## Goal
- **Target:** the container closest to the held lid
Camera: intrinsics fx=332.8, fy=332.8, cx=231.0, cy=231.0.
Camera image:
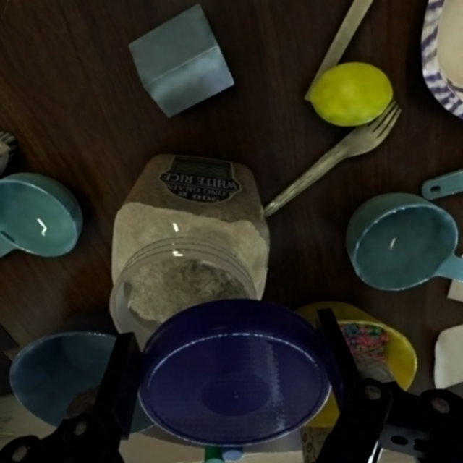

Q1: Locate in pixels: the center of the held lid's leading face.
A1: (234, 368)

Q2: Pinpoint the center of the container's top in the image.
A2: (184, 316)

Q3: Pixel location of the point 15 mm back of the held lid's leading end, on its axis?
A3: (235, 394)

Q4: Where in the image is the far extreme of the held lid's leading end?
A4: (229, 421)

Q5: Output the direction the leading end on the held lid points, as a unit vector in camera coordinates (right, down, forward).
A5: [-0.04, -0.50, 0.86]

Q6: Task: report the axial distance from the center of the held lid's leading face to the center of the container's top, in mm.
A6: 32 mm

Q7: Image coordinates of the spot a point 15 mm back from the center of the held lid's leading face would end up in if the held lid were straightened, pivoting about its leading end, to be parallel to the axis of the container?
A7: (235, 394)

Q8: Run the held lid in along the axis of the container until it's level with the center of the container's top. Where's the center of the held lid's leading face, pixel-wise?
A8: (231, 322)

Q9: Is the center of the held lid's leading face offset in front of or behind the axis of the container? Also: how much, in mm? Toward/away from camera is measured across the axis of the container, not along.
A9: behind, 5 mm

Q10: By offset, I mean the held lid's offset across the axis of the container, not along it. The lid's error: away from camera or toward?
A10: Away from the camera.

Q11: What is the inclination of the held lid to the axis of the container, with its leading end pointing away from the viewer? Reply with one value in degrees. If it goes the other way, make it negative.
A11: -1

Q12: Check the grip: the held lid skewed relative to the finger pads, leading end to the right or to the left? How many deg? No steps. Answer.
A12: 0°

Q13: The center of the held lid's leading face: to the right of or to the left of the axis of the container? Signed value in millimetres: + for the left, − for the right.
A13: -28

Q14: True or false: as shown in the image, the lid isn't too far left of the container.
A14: True

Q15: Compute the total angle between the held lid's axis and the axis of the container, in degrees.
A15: 1°
